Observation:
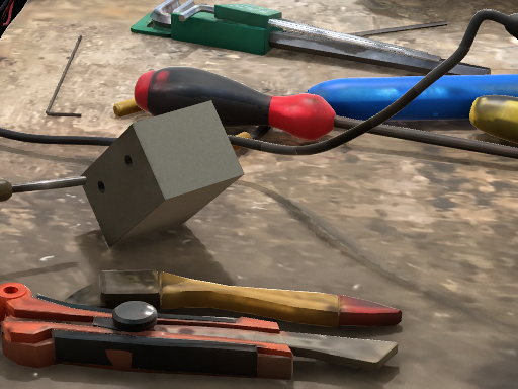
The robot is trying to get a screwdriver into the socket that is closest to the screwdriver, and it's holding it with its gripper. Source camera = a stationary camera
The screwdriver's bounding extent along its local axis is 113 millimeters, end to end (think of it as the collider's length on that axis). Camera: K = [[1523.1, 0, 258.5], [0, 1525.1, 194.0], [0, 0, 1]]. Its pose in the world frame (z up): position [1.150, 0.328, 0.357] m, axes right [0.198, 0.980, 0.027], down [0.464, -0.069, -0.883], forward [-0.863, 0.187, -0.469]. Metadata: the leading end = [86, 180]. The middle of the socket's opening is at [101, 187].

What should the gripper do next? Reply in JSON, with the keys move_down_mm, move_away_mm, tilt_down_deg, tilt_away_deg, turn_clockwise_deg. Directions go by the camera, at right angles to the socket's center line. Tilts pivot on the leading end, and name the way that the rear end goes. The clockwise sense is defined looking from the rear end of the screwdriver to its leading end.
{"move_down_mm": 5.2, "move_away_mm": 1.6, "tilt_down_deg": 10, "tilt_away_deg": -10, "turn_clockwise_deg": 0}
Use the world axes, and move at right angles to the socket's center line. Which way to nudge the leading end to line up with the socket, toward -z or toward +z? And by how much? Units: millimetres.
-z, 5.3 mm
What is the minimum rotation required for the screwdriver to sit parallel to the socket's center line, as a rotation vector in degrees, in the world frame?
[3, 1, 14]
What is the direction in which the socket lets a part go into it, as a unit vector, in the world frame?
[-0.44, 0.90, 0.00]
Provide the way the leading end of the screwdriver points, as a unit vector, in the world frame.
[-0.21, 0.98, -0.05]
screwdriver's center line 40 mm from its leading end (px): [6, 190]
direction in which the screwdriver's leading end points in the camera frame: [0.91, -0.12, 0.39]
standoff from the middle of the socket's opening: 7.7 mm
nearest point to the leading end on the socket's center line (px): [88, 191]
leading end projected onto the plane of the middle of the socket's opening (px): [99, 176]
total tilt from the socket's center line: 14.0°
